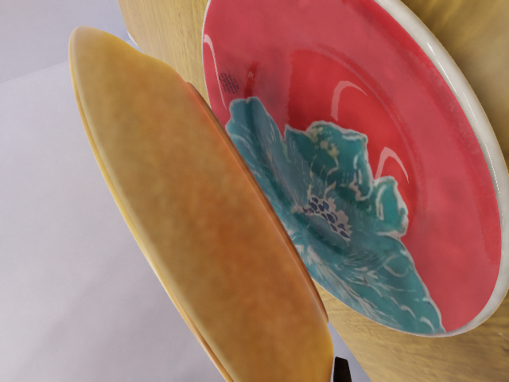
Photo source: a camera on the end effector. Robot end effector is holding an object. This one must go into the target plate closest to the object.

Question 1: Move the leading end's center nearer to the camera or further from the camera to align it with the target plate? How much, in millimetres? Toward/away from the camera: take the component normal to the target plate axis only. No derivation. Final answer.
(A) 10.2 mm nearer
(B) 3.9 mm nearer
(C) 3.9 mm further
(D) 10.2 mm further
D
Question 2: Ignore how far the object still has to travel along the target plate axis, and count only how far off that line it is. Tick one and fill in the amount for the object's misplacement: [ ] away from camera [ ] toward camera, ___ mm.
Toward camera, 10.2 mm
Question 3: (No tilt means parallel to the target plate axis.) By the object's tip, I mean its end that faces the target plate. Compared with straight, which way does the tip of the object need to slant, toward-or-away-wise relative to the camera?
Away from the camera
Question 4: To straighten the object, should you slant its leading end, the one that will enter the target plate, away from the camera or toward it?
away
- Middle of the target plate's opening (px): (294, 176)
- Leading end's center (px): (254, 201)
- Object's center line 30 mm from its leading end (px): (206, 229)
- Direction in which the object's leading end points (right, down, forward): [0.86, -0.50, 0.08]
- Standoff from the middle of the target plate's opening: 33.1 mm
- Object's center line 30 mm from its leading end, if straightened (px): (206, 230)
